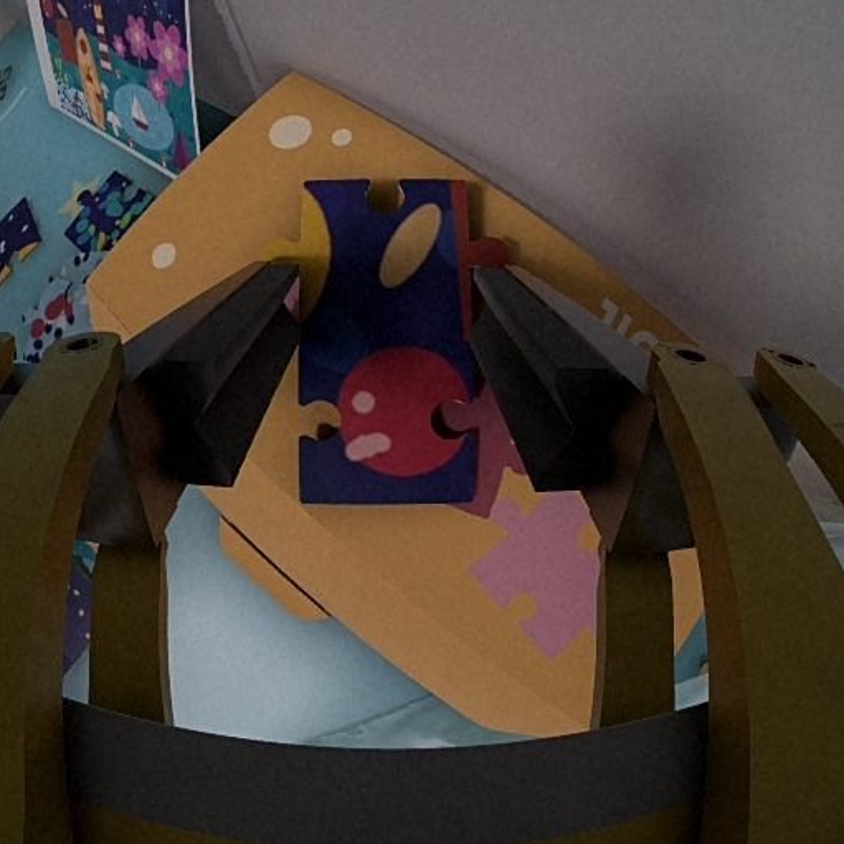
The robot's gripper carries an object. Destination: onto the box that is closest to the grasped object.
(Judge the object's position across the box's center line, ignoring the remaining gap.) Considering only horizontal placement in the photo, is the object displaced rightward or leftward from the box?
It's displaced leftward.

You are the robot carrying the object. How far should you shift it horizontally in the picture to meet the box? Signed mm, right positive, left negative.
+15.0 mm

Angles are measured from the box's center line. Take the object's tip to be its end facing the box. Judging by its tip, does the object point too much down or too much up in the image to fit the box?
up

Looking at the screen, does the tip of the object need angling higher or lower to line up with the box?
Lower

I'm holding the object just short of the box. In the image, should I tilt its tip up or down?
Down

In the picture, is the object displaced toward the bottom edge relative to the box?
No

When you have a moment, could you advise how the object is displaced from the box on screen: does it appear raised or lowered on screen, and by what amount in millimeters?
Raised, 6.5 mm

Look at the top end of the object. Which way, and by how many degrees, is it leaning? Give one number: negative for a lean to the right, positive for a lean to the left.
-4.1°

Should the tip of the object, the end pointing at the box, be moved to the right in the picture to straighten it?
Yes
